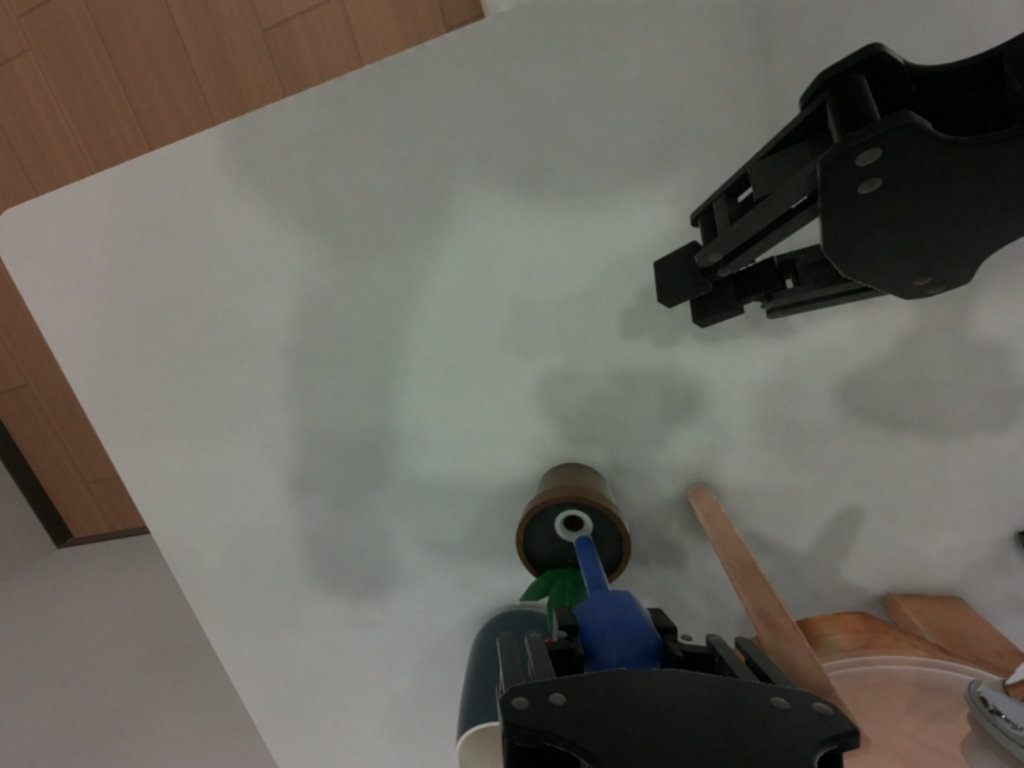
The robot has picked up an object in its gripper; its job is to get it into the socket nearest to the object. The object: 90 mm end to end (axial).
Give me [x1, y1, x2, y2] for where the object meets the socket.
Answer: [550, 490, 650, 590]
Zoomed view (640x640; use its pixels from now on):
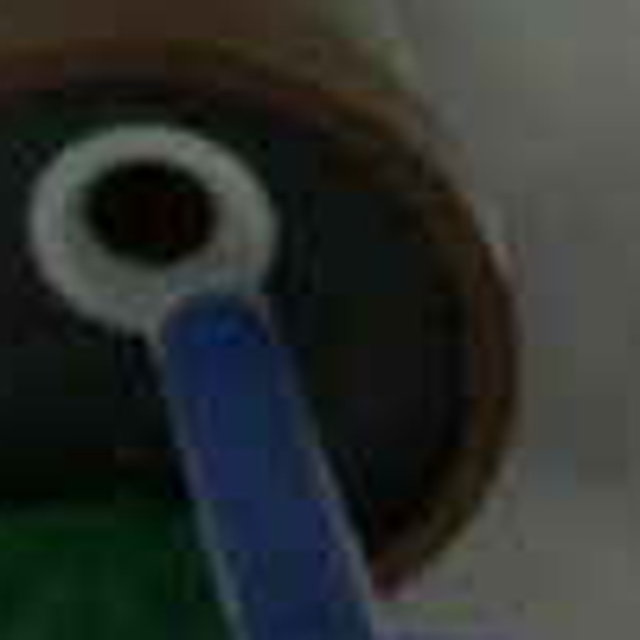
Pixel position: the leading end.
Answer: (201, 299)
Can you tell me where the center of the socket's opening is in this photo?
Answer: (150, 231)
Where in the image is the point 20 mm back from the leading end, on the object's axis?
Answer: (244, 433)
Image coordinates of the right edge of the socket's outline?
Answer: (234, 235)
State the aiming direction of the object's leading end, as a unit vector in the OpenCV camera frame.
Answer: [-0.01, -0.19, 0.98]
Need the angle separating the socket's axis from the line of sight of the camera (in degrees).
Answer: 36
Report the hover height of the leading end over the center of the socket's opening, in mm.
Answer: 4
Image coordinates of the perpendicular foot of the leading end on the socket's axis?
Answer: (150, 256)
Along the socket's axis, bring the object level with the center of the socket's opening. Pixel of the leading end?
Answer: (201, 273)
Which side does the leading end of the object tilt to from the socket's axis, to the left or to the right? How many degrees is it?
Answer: 10 deg left
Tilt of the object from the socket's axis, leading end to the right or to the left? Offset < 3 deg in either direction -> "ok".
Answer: left
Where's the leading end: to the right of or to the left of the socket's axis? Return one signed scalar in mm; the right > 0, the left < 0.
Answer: 5
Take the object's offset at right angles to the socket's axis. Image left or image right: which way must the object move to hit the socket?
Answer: Image left
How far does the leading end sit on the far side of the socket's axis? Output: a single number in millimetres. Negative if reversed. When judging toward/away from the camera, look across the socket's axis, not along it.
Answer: 4
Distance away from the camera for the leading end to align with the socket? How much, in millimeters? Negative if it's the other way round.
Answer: -4
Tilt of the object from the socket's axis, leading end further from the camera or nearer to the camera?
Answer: further
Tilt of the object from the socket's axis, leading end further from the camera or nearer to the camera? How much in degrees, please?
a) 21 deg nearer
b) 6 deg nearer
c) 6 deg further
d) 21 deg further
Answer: c
